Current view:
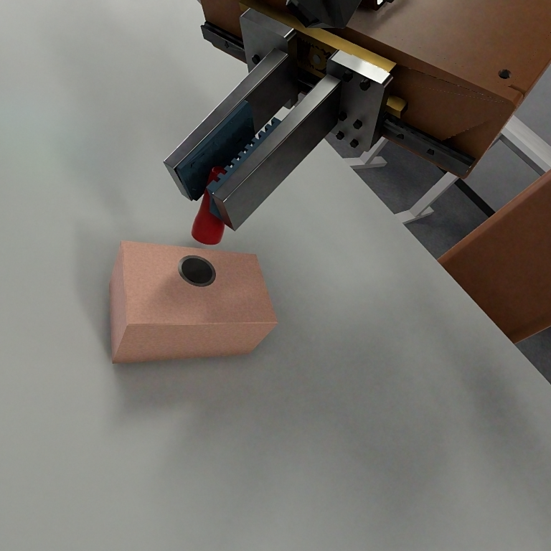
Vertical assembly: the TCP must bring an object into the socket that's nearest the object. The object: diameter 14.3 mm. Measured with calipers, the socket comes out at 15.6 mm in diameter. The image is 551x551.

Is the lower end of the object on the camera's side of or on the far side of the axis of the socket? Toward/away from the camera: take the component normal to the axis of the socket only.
far side
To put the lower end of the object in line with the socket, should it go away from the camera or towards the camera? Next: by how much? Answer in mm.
4.9 mm towards
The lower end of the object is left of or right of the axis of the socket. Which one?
left
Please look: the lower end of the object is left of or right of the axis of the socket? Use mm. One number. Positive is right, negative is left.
-3.8
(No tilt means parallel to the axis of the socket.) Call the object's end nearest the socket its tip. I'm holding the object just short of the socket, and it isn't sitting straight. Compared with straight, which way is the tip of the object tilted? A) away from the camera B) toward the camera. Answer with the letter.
B
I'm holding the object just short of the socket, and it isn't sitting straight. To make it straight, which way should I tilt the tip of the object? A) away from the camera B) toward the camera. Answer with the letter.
A
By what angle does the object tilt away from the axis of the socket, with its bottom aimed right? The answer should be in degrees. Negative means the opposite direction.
10
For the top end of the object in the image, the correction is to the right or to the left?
right
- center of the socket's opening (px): (197, 270)
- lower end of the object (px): (206, 235)
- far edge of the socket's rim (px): (202, 260)
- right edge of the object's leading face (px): (221, 241)
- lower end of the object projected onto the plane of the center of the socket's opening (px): (193, 260)
